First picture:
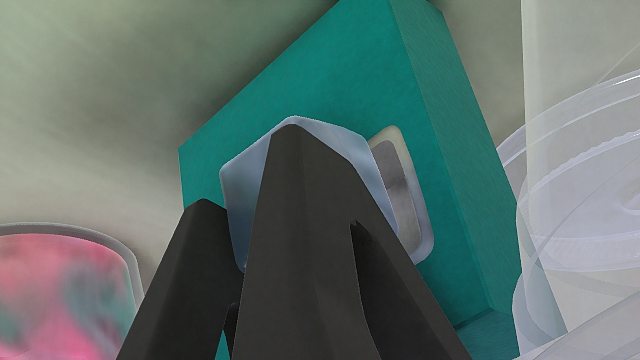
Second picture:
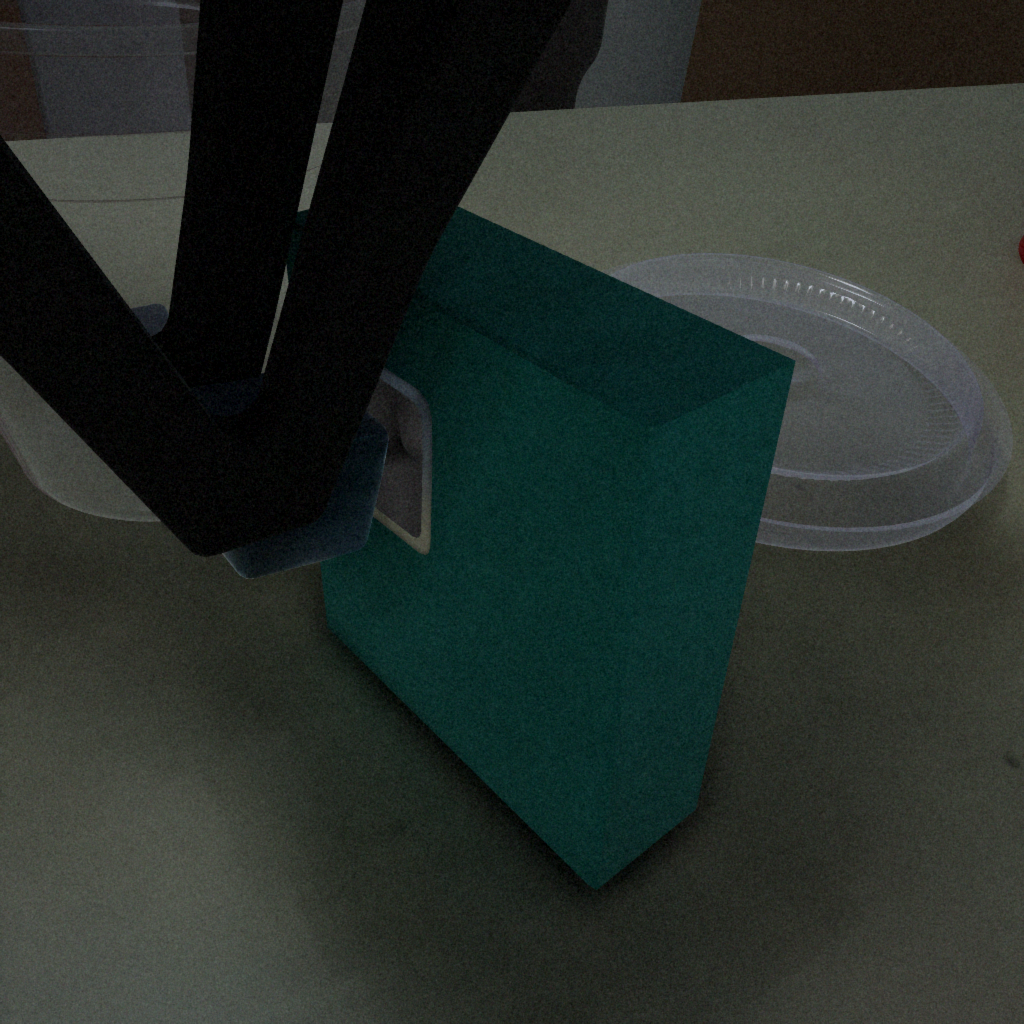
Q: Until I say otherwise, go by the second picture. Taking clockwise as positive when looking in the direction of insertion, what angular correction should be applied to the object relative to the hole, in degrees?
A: -3°
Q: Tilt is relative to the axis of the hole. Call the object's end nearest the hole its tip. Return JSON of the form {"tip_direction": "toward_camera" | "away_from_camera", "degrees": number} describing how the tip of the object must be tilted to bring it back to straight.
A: {"tip_direction": "toward_camera", "degrees": 4}
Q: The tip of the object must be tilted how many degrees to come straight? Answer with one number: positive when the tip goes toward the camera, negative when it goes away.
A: +4°
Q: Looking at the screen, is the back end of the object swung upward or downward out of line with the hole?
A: upward
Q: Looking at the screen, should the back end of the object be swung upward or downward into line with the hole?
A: downward
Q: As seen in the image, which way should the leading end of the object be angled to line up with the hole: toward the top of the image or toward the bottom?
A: top
